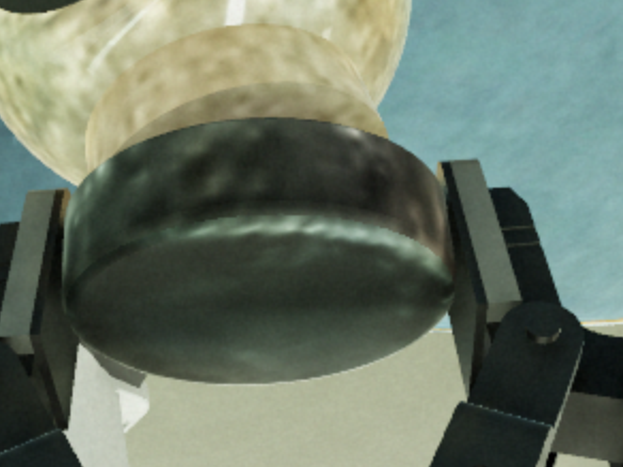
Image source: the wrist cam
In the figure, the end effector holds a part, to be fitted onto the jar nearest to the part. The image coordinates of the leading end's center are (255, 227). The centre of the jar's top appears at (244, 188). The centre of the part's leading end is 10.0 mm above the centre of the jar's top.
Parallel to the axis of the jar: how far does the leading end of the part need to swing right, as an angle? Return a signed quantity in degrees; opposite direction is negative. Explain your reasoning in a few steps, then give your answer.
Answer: Leading end at (255, 227)
10 mm back along its center line: (258, 279)
If it were straight, that would be at (270, 275)
The difference has a component of 12.0 px left
At about 6.07 px/mm, that's 12.0 / 6.07 = 2.0 mm
Its tail end leans asin(2.0 / 10) = 12° that way, so its leading end points right
=> -12
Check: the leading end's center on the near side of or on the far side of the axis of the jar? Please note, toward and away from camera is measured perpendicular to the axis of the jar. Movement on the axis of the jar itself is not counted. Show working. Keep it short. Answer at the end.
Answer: Leading end at (255, 227), jar at (244, 188)
Gap along the axis ≈ 10.0 mm
Pushed straight on, it lands at (242, 181)
Its miss has a component of 7.1 px to the near side
Scale that way ≈ 3.33 px/mm
Offset = 7.1 / 3.33 = 2.1 mm
=> Near side
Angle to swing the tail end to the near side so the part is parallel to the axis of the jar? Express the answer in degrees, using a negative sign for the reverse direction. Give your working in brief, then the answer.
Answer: Leading end at (255, 227)
10 mm back along its center line: (258, 279)
If it were straight, that would be at (270, 275)
The difference has a component of 1.6 px to the far side
At about 3.1 px/mm, that's 1.6 / 3.1 = 0.5 mm
Its tail end leans asin(0.5 / 10) = 3° that way, so its leading end points to the near side
=> 3
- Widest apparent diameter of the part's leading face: 381 px
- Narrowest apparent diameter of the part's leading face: 191 px
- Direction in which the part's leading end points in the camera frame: [-0.06, -0.85, 0.53]
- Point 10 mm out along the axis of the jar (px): (257, 233)
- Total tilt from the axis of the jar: 12 degrees
